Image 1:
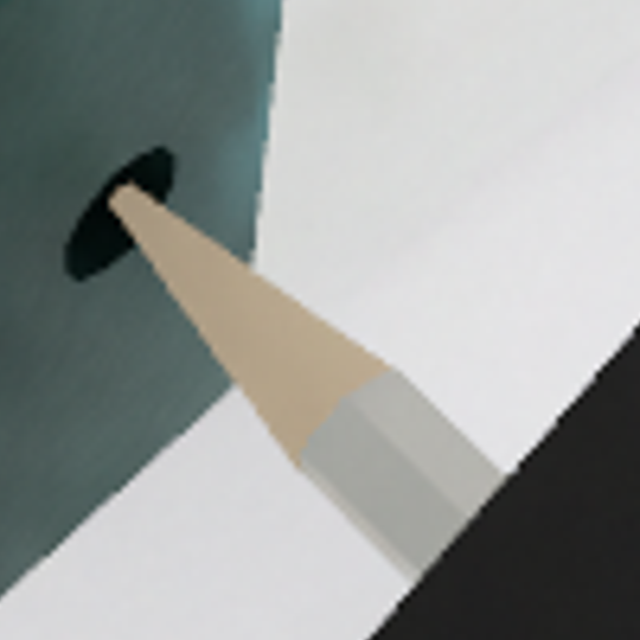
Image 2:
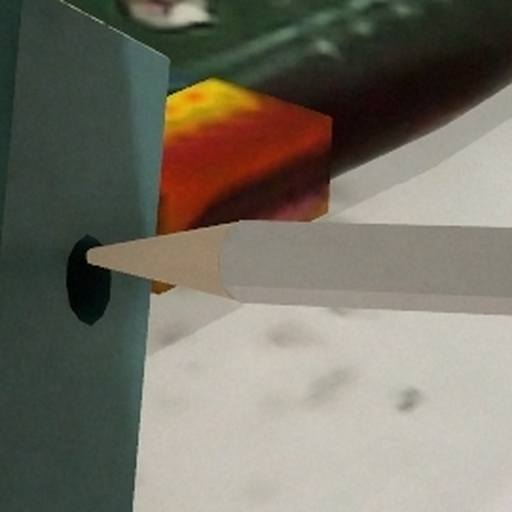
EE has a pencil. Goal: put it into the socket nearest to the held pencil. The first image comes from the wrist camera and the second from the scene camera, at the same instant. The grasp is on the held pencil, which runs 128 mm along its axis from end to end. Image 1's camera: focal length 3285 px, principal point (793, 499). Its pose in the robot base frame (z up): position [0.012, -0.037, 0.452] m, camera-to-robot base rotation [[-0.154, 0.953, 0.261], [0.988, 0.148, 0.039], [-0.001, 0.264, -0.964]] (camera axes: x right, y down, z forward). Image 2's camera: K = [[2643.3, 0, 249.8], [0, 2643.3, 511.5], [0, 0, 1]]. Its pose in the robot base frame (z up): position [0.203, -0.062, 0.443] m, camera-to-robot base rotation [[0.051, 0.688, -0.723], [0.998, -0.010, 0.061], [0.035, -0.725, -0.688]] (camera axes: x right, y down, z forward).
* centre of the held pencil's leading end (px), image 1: (121, 194)
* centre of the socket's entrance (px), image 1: (121, 214)
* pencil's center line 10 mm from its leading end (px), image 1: (283, 355)
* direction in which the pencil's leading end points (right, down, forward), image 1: [-0.71, -0.68, 0.17]
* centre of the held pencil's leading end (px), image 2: (91, 256)
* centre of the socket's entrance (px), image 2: (89, 280)
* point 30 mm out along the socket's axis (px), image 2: (445, 278)
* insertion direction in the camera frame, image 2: [-0.89, -0.04, 0.46]
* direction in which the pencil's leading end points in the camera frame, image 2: [-0.83, -0.08, 0.55]
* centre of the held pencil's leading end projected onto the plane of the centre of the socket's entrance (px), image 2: (89, 256)
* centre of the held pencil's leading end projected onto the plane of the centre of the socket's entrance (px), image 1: (118, 192)

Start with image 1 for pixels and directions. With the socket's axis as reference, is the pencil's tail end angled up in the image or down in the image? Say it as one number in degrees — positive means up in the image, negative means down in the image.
-7.0

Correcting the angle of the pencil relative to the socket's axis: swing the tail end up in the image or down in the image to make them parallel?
up

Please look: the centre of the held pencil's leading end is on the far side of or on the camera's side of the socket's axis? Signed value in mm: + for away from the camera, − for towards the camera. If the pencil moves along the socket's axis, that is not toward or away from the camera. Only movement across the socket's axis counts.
-2

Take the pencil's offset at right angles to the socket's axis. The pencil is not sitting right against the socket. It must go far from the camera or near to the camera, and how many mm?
Far from the camera, by 2 mm.

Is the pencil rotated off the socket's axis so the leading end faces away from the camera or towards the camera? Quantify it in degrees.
0.0°
